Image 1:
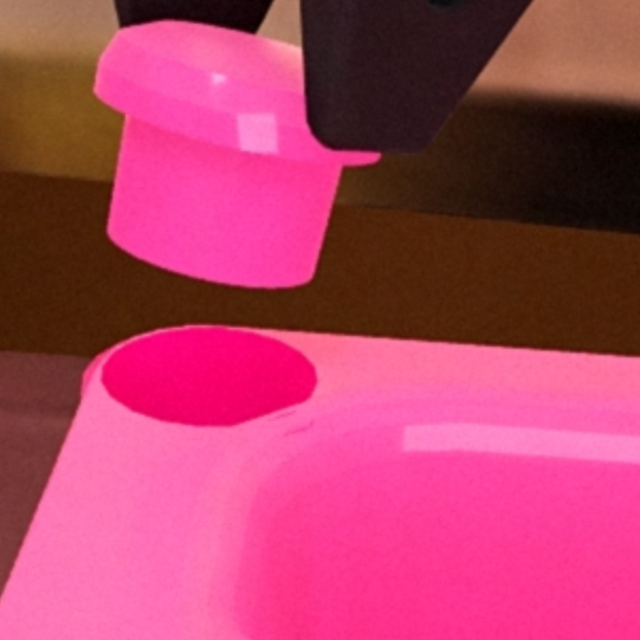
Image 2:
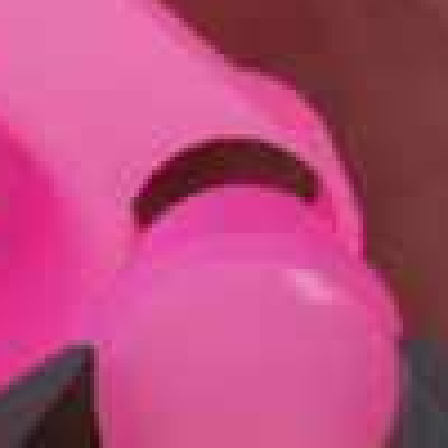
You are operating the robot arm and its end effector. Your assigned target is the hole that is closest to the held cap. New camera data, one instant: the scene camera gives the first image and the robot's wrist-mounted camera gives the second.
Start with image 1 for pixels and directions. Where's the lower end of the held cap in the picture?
[211, 249]

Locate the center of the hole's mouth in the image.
[210, 375]

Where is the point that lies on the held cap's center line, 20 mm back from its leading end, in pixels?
[252, 62]

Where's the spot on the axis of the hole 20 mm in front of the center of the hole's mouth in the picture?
[215, 206]

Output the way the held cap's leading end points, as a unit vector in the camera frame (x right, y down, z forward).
[-0.24, 0.91, 0.33]

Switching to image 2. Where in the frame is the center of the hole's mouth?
[233, 245]

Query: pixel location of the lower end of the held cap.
[239, 285]

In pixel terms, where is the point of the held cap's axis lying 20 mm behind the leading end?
[247, 394]

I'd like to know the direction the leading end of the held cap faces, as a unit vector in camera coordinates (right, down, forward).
[-0.06, -0.38, 0.92]

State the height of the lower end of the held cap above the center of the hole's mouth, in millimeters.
15 mm

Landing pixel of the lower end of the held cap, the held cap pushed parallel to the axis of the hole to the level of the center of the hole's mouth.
[234, 244]

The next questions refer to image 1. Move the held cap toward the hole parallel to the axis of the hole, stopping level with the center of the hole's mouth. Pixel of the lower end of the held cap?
[208, 375]

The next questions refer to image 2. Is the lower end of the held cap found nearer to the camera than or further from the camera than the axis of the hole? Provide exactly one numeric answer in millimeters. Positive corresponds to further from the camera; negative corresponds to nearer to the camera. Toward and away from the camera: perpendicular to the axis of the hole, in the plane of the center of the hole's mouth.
0

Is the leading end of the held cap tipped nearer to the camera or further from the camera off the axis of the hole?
nearer

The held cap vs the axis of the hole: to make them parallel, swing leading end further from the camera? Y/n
yes

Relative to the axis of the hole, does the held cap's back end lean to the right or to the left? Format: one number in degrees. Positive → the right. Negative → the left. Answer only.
-2

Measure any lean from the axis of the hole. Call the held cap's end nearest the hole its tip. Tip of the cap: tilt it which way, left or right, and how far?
2° to the left

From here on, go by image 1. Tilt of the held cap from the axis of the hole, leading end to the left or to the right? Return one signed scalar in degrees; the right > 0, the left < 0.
-10

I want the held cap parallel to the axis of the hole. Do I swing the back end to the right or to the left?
left
